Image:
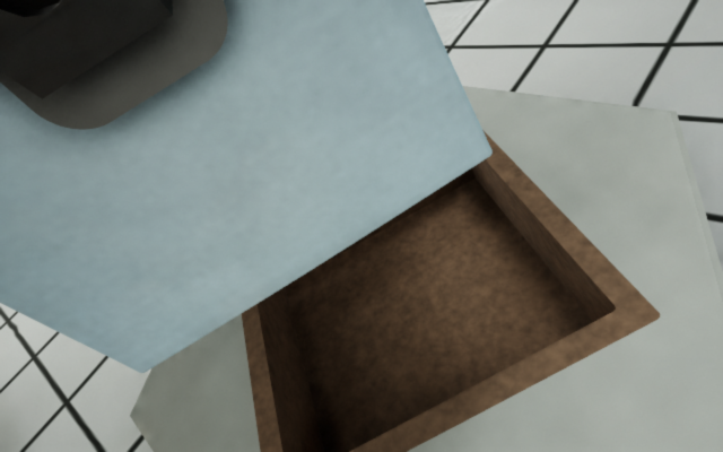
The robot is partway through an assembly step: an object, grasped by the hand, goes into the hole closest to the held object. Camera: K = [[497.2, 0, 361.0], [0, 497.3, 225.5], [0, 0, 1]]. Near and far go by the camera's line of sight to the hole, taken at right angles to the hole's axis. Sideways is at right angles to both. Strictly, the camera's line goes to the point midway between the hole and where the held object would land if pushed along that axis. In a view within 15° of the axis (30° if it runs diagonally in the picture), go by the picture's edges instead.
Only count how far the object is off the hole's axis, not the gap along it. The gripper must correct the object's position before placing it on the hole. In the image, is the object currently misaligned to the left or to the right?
To the left
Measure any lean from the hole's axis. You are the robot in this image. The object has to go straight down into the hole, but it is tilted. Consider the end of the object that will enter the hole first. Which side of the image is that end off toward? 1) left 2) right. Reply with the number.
2
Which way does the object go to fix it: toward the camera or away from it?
Toward the camera, 12.1 mm.
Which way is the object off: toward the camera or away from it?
Away from the camera, 12.1 mm.
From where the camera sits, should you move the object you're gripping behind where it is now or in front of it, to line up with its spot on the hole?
In front
